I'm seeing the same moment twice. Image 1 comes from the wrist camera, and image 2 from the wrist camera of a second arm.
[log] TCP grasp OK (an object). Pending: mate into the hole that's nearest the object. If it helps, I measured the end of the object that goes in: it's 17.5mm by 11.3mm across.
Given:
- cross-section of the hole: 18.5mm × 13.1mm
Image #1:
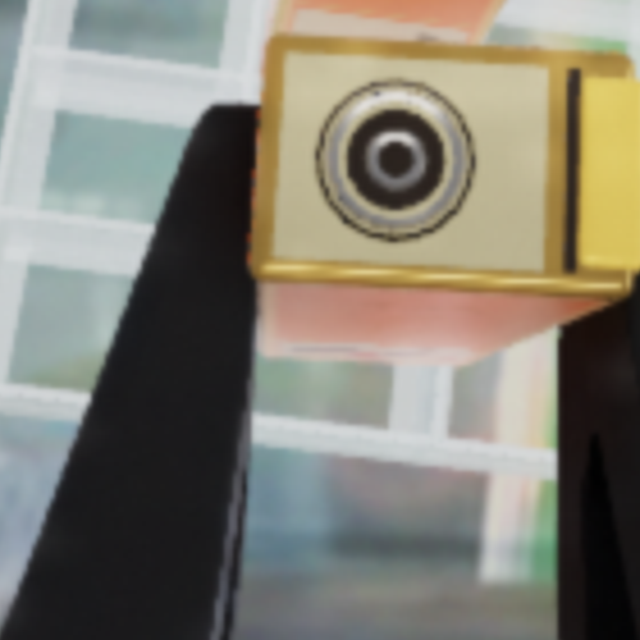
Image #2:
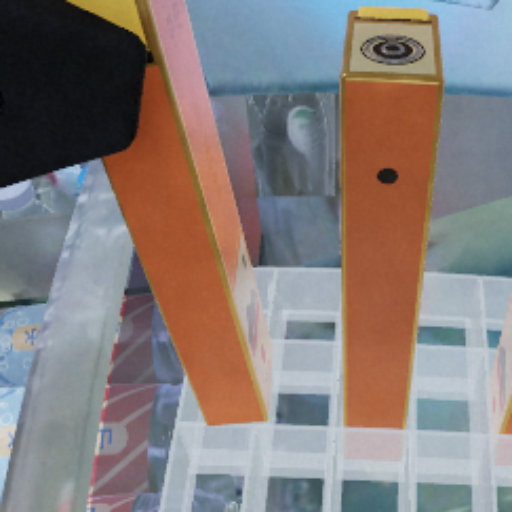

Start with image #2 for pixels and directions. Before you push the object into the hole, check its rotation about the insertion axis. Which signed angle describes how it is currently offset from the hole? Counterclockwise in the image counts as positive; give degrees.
+4°

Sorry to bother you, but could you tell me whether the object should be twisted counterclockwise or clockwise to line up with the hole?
Clockwise

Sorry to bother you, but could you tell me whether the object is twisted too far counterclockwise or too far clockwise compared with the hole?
Counterclockwise

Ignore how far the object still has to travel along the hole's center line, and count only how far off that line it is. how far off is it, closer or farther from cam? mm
closer, 3.6 mm

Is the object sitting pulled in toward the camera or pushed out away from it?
Pulled in toward the camera, 3.6 mm.

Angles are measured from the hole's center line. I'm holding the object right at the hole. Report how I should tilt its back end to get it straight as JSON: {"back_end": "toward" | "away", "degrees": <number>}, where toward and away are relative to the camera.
{"back_end": "toward", "degrees": 5}

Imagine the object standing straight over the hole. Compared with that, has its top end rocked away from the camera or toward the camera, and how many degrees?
Away from the camera, 5 degrees.

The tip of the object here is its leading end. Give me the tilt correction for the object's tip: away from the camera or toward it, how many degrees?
Away from the camera, 5°

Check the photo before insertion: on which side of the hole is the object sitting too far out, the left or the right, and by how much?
The right, 3.0 mm

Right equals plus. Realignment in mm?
-3.0 mm

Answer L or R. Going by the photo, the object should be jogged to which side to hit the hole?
L

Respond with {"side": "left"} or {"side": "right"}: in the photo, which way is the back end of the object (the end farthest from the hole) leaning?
{"side": "left"}
